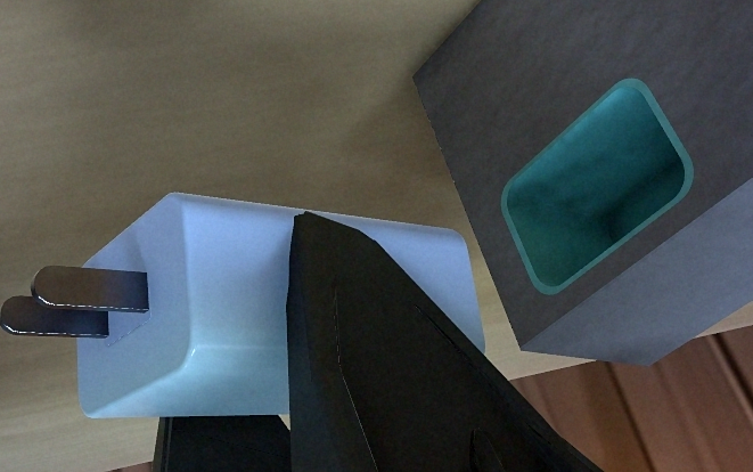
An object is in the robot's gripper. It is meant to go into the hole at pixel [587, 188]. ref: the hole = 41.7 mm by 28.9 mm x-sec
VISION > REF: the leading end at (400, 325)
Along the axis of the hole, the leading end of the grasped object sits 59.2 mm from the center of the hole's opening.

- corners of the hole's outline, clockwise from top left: (500, 193), (631, 75), (694, 182), (545, 296)
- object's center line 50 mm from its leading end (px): (108, 310)
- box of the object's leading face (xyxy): [328, 220, 492, 417]
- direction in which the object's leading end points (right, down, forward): [0.82, 0.12, 0.56]
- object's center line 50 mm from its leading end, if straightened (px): (111, 287)
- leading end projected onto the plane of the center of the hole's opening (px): (628, 355)
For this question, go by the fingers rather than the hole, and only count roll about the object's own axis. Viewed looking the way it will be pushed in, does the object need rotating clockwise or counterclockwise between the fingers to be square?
counterclockwise
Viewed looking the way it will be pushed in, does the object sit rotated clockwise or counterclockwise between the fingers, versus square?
clockwise
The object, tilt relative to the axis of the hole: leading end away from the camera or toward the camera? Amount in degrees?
away, 0.5°
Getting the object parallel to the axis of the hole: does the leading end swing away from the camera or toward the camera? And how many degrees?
toward, 0.5°
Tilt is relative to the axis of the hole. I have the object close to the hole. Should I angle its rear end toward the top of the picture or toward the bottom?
Top
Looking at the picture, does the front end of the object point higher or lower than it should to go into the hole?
higher
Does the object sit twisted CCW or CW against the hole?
It sits twisted 15.2° CW.
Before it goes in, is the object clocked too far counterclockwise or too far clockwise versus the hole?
clockwise
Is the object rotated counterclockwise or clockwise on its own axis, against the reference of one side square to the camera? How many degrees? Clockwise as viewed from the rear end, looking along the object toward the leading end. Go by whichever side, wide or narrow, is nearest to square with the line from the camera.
counterclockwise, 17.0°
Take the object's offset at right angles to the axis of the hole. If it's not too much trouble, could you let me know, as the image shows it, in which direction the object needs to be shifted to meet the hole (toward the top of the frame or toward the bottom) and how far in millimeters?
Toward the top of the frame, 31.7 mm
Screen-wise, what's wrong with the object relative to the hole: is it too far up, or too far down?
It's too far down on the screen.
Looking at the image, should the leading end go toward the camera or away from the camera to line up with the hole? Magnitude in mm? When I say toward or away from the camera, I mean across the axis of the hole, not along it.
away, 18.4 mm
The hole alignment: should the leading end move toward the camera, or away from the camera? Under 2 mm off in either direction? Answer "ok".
away
